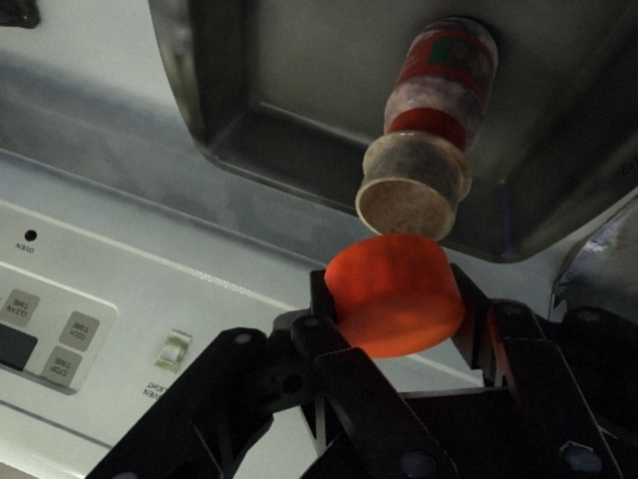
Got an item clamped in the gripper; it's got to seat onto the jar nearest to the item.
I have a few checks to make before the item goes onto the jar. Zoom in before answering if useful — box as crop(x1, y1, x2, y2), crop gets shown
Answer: crop(310, 130, 550, 370)
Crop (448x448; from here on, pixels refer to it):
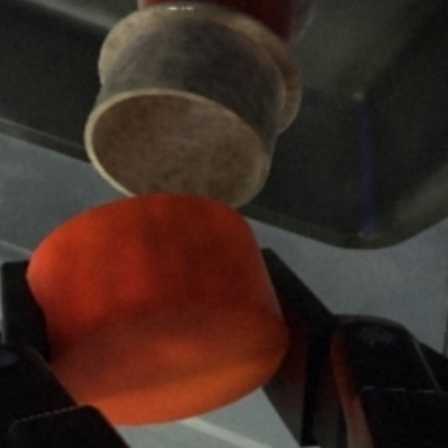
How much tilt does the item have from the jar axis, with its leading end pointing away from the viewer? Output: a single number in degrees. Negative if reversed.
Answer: 4.8
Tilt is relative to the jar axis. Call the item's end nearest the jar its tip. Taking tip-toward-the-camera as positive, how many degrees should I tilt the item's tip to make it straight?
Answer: 4.8 degrees
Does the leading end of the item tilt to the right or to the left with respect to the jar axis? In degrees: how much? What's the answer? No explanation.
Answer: Left, 24.5 degrees
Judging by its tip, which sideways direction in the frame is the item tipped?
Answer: Left
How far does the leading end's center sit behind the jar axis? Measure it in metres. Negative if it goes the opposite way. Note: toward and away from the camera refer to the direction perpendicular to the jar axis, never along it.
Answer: 0.0001
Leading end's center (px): (140, 266)
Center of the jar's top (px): (173, 157)
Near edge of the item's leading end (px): (159, 192)
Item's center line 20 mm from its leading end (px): (162, 359)
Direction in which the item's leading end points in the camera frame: [-0.10, -0.77, 0.63]
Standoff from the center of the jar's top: 0.0281 m
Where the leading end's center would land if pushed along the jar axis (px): (173, 157)
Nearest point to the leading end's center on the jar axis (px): (139, 265)
